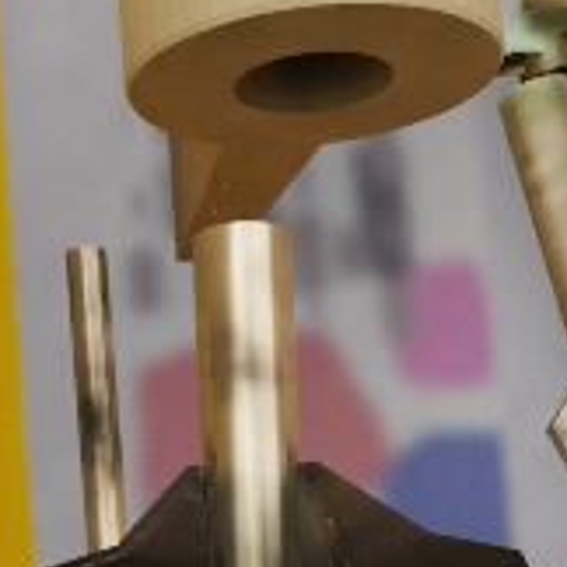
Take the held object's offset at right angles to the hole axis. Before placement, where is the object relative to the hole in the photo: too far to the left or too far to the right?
It's too far to the left.
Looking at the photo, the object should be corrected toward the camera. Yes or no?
Yes
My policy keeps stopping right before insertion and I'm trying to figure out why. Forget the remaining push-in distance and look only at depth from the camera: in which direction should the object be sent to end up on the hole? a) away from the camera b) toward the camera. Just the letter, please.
b
